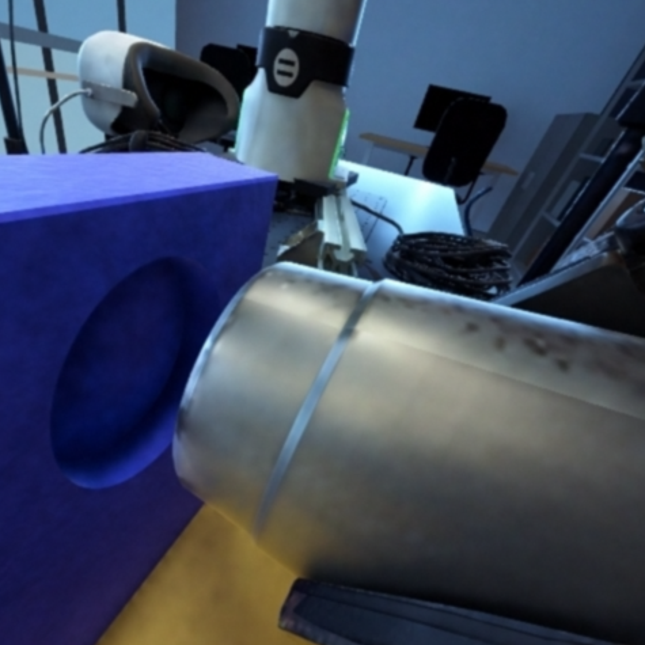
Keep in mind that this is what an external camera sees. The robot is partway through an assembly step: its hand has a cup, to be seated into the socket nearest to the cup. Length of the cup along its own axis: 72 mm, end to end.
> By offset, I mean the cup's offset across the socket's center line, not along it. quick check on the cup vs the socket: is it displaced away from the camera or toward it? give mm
away from the camera, 1 mm

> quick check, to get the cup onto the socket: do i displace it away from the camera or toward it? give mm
toward the camera, 1 mm

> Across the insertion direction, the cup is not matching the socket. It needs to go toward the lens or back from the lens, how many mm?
Toward the lens, 1 mm.

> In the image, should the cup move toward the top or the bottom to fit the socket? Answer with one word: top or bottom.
bottom
